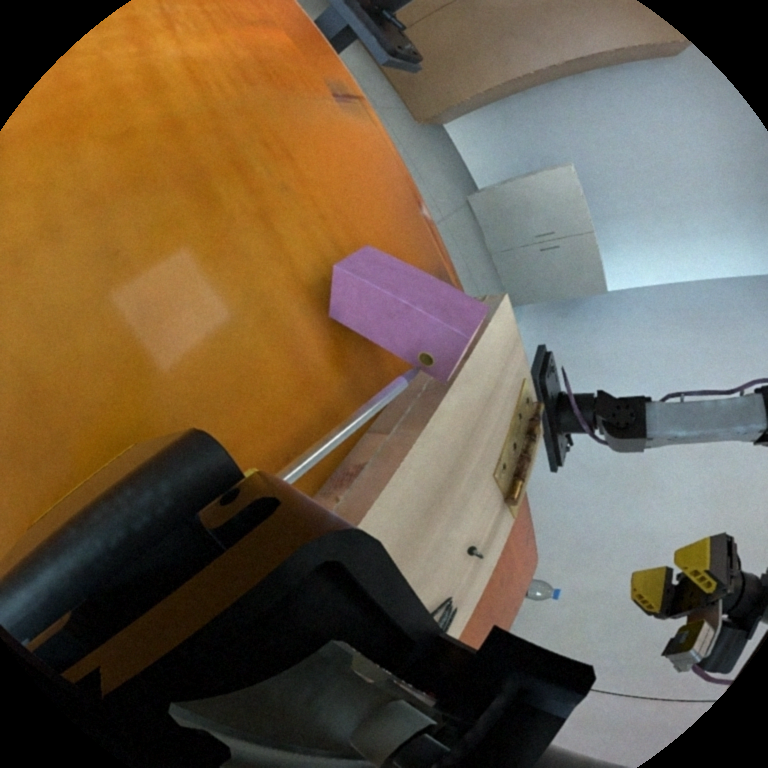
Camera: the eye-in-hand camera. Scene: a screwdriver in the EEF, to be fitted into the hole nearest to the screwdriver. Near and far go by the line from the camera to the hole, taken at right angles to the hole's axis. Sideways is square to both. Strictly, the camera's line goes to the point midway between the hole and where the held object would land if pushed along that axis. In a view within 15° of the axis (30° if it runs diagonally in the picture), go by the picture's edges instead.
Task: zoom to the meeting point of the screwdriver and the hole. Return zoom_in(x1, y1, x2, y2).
zoom_in(350, 330, 450, 430)
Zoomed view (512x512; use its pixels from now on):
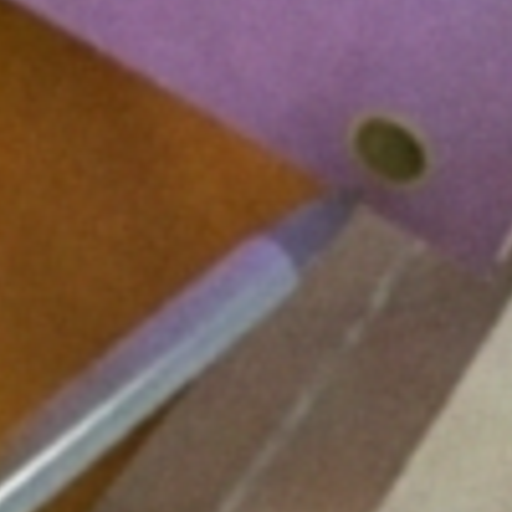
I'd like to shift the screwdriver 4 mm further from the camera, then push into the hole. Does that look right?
No. That move goes the wrong way. Tilt the screwdriver's tail end 10° to the right, pivoting on its leading end. Shift the screwdriver 4 mm nearer to the camera. Then slide it straight in.
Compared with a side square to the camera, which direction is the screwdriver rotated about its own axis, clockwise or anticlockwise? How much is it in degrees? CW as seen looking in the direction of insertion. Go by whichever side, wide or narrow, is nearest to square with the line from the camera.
anticlockwise, 7°
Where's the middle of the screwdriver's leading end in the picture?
(358, 192)
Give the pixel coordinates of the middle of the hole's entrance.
(390, 150)
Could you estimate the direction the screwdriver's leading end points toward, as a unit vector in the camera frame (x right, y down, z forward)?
[0.64, -0.50, 0.58]
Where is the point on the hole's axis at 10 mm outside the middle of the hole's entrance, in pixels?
(337, 220)
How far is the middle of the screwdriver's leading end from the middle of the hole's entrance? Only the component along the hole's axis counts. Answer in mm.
3 mm
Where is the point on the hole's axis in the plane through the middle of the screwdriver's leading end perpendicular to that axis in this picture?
(375, 170)
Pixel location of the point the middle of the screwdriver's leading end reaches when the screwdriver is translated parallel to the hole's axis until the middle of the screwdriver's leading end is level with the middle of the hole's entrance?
(373, 172)
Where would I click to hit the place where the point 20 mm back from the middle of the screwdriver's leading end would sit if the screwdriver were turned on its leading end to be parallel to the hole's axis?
(245, 341)
